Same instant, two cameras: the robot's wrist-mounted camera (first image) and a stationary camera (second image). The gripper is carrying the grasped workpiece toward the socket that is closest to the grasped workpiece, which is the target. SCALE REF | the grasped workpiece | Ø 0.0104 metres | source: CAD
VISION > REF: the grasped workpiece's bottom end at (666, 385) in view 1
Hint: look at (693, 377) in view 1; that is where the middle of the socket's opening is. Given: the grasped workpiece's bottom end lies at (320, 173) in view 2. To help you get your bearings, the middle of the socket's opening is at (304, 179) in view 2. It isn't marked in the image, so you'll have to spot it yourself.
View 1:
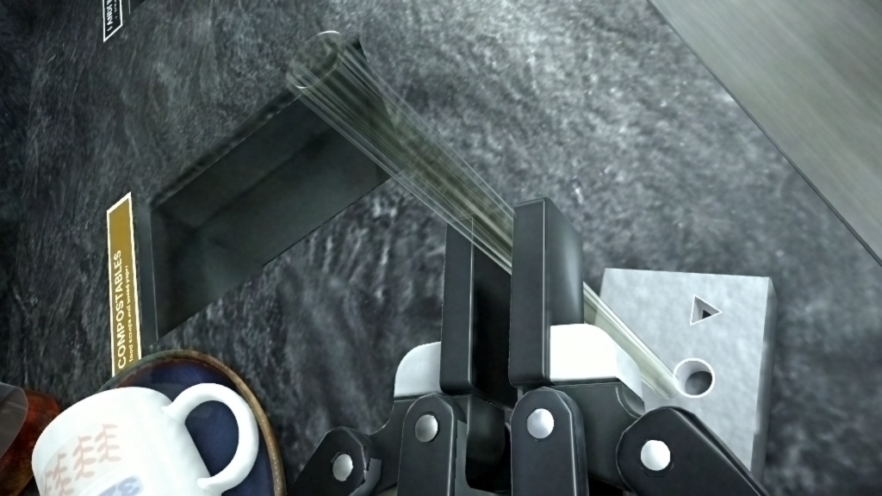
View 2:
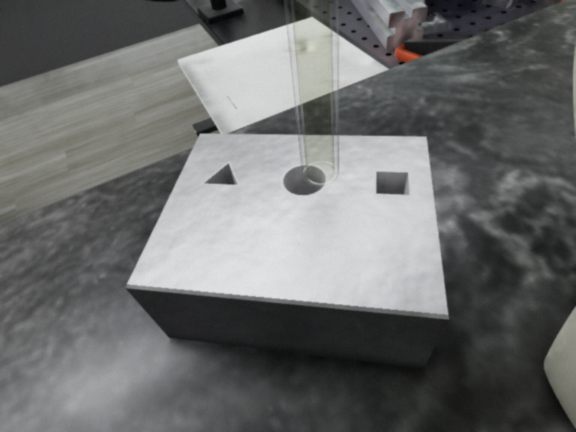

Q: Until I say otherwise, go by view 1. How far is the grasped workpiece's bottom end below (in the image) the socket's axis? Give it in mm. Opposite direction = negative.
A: 4.1
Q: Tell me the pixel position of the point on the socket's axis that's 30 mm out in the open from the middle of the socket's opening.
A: (676, 358)
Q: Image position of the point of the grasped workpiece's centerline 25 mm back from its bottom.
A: (649, 370)
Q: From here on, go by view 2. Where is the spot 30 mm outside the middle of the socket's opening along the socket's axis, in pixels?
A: (296, 96)
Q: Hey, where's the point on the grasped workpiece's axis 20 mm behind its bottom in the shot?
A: (317, 114)
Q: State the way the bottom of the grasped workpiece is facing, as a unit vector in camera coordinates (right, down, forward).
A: [0.11, 0.64, 0.76]
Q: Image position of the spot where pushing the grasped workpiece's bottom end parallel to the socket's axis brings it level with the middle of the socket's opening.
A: (321, 196)
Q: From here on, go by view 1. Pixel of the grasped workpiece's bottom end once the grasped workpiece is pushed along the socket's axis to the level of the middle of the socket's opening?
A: (672, 390)
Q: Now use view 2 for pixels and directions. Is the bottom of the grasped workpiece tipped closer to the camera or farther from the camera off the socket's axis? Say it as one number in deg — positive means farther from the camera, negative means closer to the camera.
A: 0
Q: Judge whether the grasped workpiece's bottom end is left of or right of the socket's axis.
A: Right
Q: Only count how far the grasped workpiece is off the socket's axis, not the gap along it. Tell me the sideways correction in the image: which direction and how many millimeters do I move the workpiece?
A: Left, 5.0 mm
